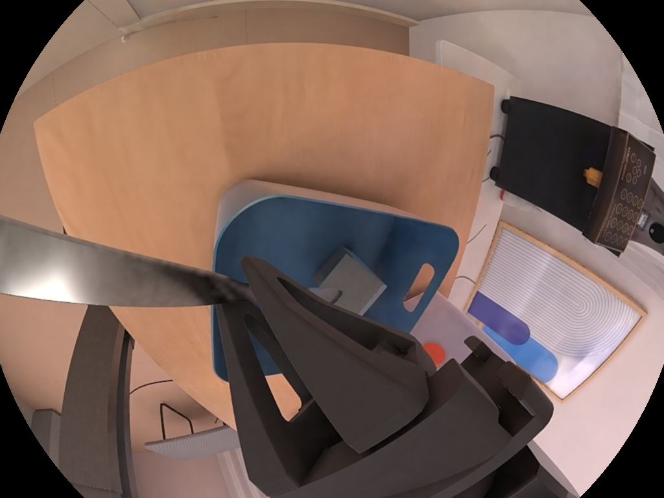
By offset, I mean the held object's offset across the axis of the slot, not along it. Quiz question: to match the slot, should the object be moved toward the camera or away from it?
Away from it
